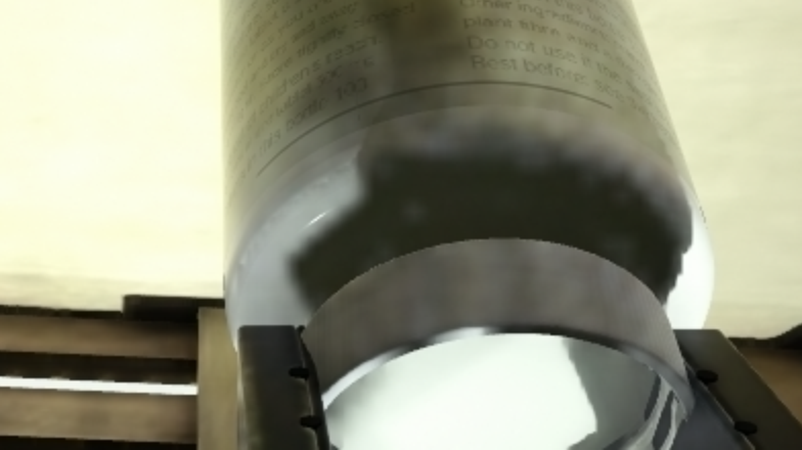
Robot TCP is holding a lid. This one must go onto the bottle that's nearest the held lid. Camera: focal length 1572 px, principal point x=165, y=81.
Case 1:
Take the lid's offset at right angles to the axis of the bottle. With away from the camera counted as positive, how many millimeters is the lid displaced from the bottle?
-7 mm
